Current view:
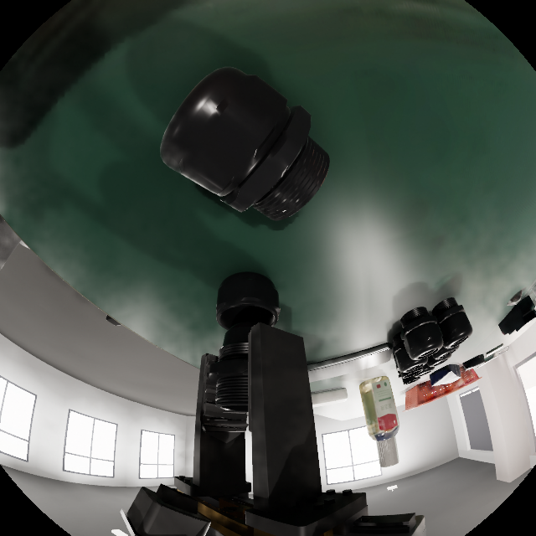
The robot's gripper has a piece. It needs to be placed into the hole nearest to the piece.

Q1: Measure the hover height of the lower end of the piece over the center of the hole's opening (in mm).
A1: 8.3 mm
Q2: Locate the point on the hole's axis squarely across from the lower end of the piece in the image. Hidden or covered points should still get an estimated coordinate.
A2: [247, 332]
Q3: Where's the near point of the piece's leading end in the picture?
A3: [248, 320]
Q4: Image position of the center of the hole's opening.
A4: [247, 320]
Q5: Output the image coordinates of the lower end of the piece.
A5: [248, 330]
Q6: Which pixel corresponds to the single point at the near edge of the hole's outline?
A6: [247, 305]
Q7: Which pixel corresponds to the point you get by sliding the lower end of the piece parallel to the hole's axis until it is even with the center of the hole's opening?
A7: [248, 317]
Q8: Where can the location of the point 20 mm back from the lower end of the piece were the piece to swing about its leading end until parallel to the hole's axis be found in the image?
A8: [249, 362]
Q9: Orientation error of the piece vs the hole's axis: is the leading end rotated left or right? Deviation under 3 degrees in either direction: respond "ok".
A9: ok
